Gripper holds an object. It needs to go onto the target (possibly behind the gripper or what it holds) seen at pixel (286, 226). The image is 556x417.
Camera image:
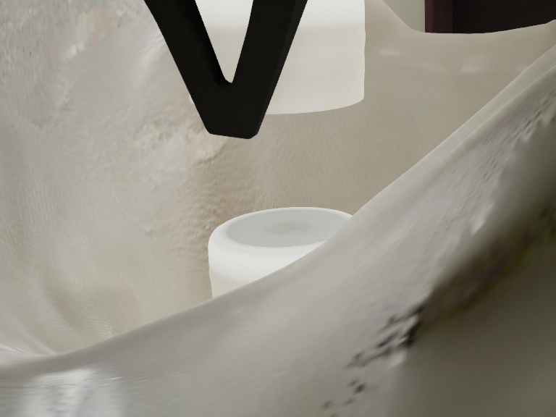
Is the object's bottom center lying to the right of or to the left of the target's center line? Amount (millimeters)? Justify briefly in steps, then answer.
Bottom at (276, 96), target at (286, 226)
Gap along the axis ≈ 42.3 mm
Pushed straight on, it lands at (286, 226)
Its miss has a component of 0.1 px to the right
Scale that way ≈ 3.07 px/mm
Offset = 0.1 / 3.07 = 0.0 mm
Final answer: 0.0 mm
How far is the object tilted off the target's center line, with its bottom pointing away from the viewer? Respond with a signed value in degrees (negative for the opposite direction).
3
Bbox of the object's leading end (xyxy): [189, 81, 363, 113]
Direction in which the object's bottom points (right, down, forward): [0.02, 0.94, 0.34]
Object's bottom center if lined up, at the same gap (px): (276, 96)
